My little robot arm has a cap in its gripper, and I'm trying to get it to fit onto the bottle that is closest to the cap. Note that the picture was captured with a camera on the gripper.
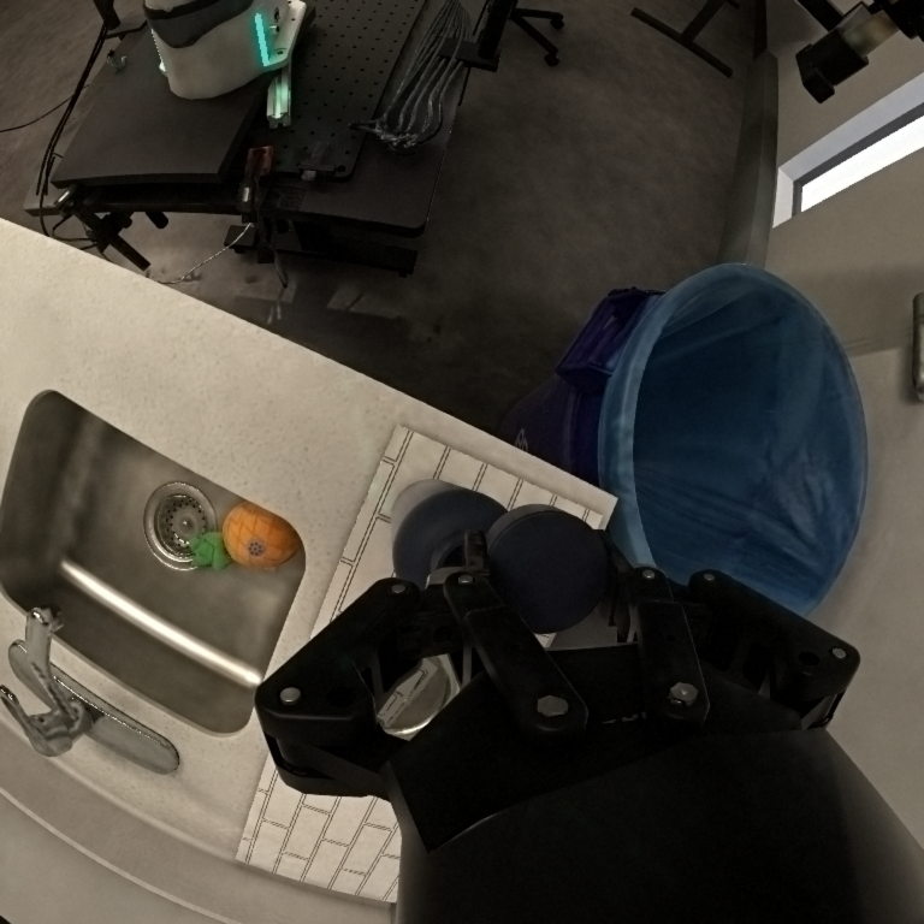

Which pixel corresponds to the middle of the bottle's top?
(476, 576)

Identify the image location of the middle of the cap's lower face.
(535, 557)

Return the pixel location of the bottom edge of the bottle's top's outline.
(476, 615)

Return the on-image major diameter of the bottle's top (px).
83 px

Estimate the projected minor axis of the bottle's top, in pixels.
77 px

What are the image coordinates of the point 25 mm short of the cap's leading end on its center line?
(546, 572)

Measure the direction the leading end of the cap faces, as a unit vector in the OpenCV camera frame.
[0.01, 0.01, 1.00]

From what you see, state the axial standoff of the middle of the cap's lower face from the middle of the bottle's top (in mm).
27.4 mm

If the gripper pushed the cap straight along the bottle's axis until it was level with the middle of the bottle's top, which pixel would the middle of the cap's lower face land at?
(515, 545)

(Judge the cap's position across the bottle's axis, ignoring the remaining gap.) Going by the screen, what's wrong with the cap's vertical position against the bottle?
It's high

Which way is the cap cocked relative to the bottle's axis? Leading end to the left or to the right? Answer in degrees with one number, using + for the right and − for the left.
+10

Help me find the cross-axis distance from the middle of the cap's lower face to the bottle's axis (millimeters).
22.2 mm
